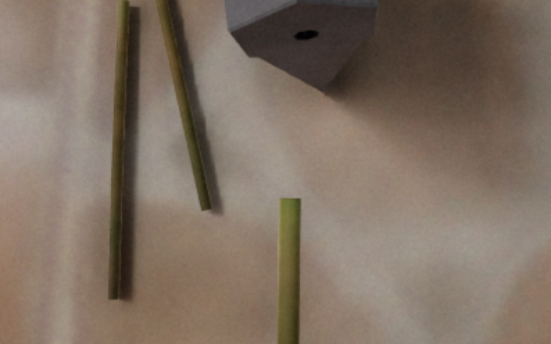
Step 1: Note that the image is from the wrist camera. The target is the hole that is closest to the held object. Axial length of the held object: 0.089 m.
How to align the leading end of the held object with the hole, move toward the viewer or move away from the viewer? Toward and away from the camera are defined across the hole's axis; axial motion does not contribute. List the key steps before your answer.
Leading end at (290, 198), hole at (306, 35)
Gap along the axis ≈ 30.5 mm
Pushed straight in, it lands at (268, 30)
Its miss has a component of 9.8 px toward the viewer
Scale that way ≈ 1.95 px/mm
Offset = 9.8 / 1.95 = 5.0 mm
=> Away

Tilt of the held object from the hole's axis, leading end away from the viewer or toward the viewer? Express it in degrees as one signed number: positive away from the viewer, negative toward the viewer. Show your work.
If it were straight, the held object would be seen about 90° from end-on
It's seen about 90° from end-on
Its tail end leans 90 - 90 = 0°
=> 0

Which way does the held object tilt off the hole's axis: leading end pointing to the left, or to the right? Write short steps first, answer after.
Leading end at (290, 198)
20 mm back along its center line: (288, 314)
If it were straight, that would be at (304, 312)
The difference has a component of 16.2 px to the left
At about 5.77 px/mm, that's 16.2 / 5.77 = 2.8 mm
Its tail end leans asin(2.8 / 20) = 8° that way, so its leading end points to the right
=> Right
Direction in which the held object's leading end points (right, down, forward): [0.01, -1.00, 0.08]
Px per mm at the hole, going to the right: 5.2
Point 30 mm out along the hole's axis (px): (326, 190)
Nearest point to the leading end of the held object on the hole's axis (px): (327, 193)
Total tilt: 8 degrees
